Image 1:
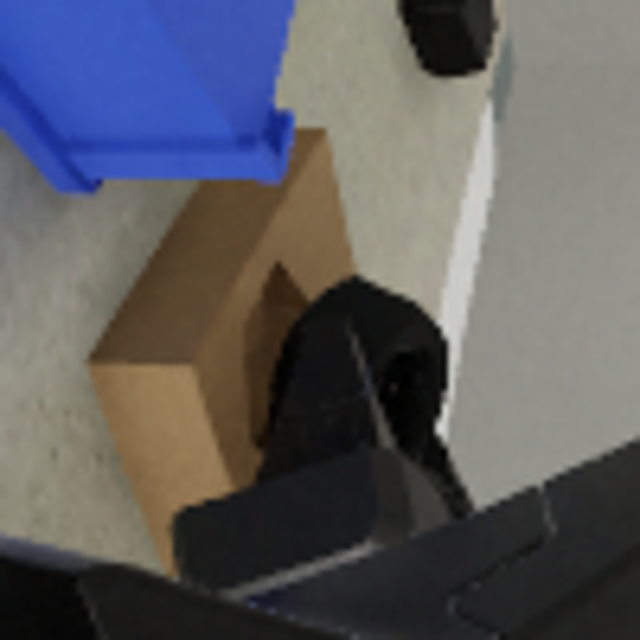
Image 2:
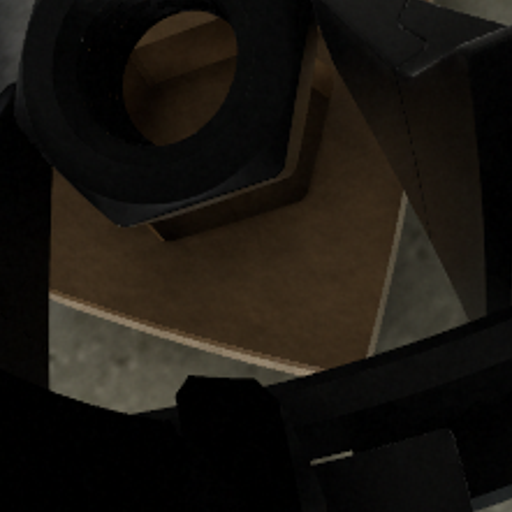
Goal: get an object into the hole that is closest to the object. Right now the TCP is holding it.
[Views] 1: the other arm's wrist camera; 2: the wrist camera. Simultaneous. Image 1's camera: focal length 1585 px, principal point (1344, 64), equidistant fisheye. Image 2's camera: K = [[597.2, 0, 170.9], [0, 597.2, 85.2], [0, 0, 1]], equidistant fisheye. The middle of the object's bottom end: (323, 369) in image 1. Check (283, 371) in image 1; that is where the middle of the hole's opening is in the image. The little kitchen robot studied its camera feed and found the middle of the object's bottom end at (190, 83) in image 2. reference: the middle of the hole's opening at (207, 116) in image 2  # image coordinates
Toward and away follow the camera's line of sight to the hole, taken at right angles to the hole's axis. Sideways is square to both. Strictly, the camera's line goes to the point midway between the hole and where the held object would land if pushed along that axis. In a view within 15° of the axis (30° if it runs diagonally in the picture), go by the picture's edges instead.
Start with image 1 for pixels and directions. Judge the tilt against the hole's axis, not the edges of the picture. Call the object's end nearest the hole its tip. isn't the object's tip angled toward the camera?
no
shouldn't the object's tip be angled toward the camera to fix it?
yes
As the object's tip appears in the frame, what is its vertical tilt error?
Tip tilted up
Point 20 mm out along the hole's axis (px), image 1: (343, 373)
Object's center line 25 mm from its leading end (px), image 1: (388, 400)
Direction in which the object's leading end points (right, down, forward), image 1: [-0.96, -0.29, 0.02]
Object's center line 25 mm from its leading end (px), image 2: (155, 62)
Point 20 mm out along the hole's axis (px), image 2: (181, 71)
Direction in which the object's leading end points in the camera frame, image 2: [0.29, 0.15, 0.95]
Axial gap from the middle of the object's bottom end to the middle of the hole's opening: 13.5 mm
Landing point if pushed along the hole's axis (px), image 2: (207, 112)
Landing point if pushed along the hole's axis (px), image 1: (283, 368)
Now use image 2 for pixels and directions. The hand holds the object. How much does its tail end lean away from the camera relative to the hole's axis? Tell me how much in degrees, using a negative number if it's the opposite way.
-22
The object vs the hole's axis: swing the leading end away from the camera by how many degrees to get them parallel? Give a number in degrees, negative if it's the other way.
-22
